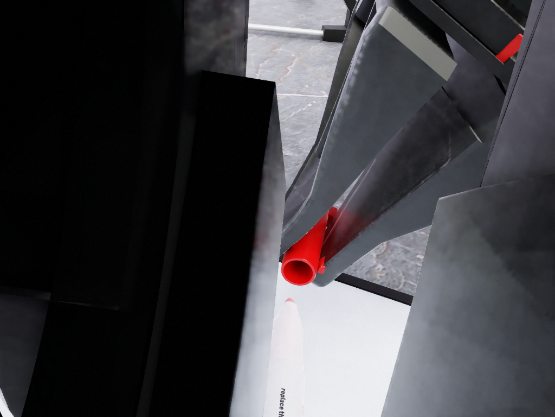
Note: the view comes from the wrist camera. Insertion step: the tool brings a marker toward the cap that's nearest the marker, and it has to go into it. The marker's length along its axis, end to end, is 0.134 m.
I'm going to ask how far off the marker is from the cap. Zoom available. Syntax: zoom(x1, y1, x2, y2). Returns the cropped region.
zoom(190, 210, 380, 400)
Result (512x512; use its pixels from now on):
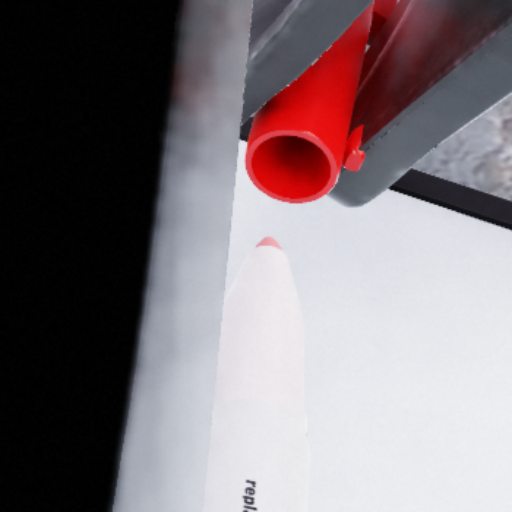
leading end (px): [269, 242]
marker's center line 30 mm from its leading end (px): [250, 428]
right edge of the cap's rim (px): [330, 176]
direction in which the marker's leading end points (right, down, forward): [0.07, -0.37, 0.93]
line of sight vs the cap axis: 40 degrees
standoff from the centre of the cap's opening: 14.2 mm
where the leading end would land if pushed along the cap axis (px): [290, 154]
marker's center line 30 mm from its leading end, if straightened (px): [213, 477]

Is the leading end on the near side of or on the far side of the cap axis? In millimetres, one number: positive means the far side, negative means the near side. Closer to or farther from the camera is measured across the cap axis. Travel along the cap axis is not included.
-1.7

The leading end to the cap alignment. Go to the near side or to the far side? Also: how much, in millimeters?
far side, 1.7 mm

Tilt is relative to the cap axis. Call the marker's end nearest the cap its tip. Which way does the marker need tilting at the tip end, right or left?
Right

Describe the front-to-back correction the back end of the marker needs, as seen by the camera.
Leaning away from the camera
